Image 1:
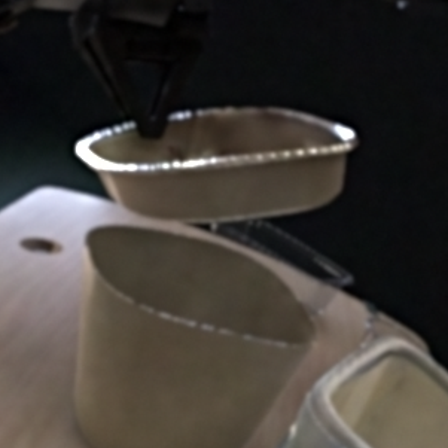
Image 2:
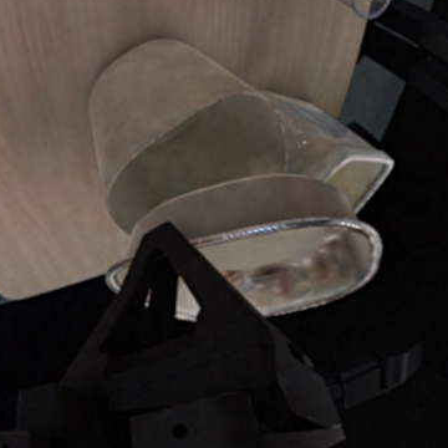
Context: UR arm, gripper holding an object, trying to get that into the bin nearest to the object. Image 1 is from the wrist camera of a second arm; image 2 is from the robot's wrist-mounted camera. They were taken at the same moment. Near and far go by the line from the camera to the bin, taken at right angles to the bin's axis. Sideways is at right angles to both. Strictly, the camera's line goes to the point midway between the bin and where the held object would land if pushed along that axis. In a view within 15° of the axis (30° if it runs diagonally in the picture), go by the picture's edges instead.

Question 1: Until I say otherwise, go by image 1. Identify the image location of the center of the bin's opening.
(202, 275)
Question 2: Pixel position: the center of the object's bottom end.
(222, 186)
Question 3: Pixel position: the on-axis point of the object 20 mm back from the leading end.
(215, 155)
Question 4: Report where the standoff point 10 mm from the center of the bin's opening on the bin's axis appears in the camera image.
(207, 261)
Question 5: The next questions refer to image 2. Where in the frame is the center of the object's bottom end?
(247, 237)
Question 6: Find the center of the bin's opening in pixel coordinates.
(209, 186)
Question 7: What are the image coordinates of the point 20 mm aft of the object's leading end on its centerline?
(251, 267)
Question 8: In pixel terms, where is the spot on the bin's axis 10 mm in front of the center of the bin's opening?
(216, 195)
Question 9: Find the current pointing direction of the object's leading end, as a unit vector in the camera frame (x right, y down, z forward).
[-0.01, -0.76, 0.65]
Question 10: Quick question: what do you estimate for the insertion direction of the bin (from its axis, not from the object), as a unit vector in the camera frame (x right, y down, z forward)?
[-0.42, -0.63, 0.66]
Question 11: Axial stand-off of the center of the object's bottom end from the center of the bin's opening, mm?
58 mm
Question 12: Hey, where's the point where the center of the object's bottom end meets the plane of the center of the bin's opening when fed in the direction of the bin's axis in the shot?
(205, 176)
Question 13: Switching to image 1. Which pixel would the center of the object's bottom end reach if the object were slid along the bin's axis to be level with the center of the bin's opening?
(199, 267)
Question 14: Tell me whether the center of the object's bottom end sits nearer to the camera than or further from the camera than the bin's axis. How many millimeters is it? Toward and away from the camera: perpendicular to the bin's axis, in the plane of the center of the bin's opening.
Further, 12 mm
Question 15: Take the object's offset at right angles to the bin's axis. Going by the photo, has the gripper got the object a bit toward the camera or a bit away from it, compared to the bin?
A bit away from the camera, 12 mm.
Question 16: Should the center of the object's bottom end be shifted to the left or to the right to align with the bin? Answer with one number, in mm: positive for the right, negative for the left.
+4
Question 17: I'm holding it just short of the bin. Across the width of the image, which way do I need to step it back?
To the right.
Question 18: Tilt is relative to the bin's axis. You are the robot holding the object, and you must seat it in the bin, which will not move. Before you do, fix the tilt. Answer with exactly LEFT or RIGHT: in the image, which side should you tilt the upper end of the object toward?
RIGHT
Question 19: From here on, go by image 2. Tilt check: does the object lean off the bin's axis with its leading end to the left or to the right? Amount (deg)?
Right, 24.6 deg
